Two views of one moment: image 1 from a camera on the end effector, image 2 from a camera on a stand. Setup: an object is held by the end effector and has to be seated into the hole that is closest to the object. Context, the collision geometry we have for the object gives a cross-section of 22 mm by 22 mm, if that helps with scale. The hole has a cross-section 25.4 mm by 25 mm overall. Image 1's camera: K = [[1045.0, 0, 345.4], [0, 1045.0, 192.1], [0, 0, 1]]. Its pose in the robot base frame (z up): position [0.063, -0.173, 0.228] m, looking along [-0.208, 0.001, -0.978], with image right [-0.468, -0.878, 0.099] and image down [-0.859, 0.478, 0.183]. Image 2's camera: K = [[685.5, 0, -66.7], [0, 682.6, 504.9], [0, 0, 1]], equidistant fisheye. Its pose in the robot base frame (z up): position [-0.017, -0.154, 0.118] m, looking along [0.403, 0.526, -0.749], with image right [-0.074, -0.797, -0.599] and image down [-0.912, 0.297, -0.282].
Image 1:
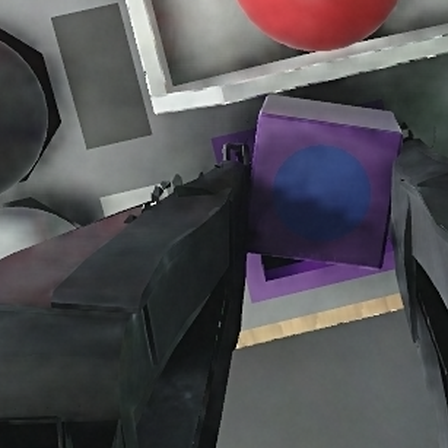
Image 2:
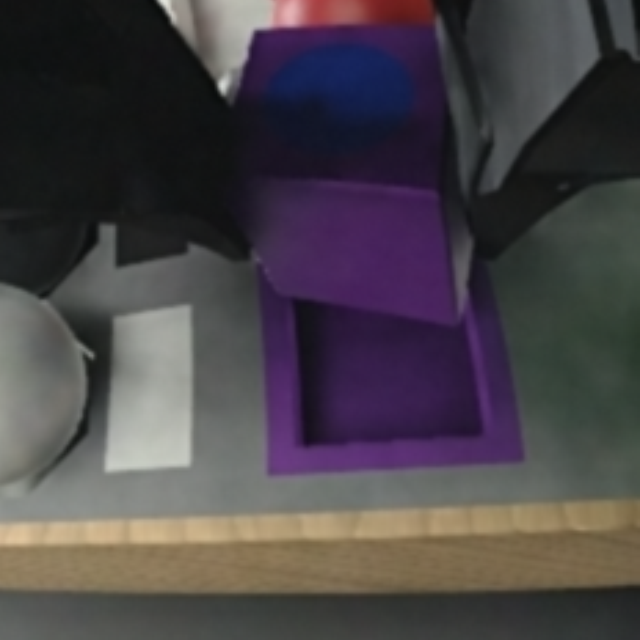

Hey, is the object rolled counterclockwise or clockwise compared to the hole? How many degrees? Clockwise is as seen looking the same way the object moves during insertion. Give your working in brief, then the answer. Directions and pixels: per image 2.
Across its leading end, its midline runs from (297, 221) to (473, 244)
Matched to the hole, that would run from (295, 246) to (471, 216)
So it's rolled about 20° clockwise
Answer: Clockwise, 20 degrees
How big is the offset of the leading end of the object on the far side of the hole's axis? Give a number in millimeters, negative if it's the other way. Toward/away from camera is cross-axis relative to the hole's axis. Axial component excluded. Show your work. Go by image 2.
Leading end at (382, 230), hole at (383, 346)
Gap along the axis ≈ 11.7 mm
Pushed straight in, it lands at (390, 286)
Its miss has a component of 59.8 px to the far side
Scale that way ≈ 6.84 px/mm
Offset = 59.8 / 6.84 = 8.7 mm
Answer: 8.7
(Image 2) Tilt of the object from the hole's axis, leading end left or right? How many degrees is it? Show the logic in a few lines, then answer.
Leading end at (382, 230)
20 mm back along its center line: (341, 109)
If it were straight, that would be at (357, 103)
The difference has a component of 17.1 px left
At about 10.12 px/mm, that's 17.1 / 10.12 = 1.7 mm
Its tail end leans asin(1.7 / 20) = 5° that way, so its leading end points right
Answer: Right, 5 degrees
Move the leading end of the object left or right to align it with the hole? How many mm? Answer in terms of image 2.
Left, 1.8 mm
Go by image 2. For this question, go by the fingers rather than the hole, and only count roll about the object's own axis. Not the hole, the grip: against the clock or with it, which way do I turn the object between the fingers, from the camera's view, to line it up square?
against
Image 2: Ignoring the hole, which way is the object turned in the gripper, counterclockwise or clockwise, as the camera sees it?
It's turned clockwise in the gripper.
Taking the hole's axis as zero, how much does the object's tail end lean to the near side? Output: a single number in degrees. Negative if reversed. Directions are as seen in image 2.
1
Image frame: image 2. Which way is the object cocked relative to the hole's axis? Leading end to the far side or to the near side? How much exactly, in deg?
Far side, 1 degree
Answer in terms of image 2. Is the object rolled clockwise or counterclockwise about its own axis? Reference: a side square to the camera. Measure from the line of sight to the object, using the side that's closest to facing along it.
Clockwise
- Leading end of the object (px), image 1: (322, 165)
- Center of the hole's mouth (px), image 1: (316, 202)
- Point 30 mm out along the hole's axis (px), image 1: (329, 239)
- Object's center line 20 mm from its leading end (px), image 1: (321, 190)
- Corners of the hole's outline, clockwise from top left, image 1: (233, 151), (369, 122), (395, 252), (263, 281)
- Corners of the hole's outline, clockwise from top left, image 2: (281, 274), (461, 255), (493, 436), (290, 446)
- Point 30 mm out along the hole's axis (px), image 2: (357, 184)
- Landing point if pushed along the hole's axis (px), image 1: (317, 155)
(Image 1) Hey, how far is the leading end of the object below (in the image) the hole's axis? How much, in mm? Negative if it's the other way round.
-8.9
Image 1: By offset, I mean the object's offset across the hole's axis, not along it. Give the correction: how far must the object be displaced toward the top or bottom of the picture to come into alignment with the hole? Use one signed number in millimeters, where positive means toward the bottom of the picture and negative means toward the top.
+8.9 mm
